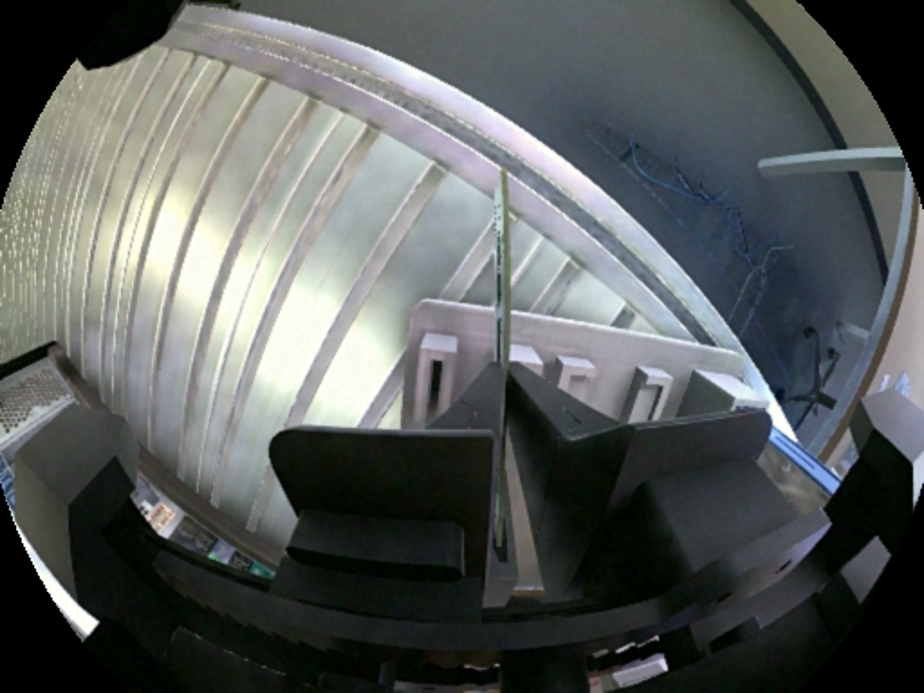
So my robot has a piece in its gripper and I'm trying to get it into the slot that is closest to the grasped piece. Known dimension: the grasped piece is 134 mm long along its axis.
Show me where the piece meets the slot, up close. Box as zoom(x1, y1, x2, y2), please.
zoom(300, 243, 750, 693)
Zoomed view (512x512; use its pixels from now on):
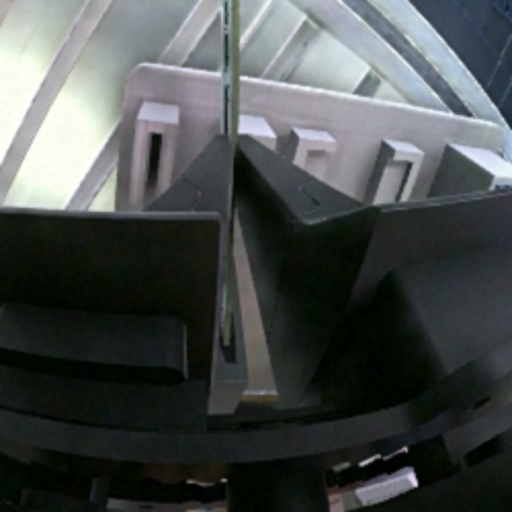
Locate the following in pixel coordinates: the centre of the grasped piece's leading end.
(223, 317)
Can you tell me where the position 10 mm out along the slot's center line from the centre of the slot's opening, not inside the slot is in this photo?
(232, 313)
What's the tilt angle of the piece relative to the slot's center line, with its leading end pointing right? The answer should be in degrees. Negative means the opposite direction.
10
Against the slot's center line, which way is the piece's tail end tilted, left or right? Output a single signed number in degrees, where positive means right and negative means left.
-10
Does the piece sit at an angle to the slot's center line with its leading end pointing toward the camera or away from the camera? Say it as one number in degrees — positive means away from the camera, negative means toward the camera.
-2
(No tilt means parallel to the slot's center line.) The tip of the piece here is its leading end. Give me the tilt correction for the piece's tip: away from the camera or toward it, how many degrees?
Away from the camera, 2°
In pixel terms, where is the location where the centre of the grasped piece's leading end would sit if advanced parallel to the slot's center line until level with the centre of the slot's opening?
(219, 329)
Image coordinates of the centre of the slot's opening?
(227, 329)
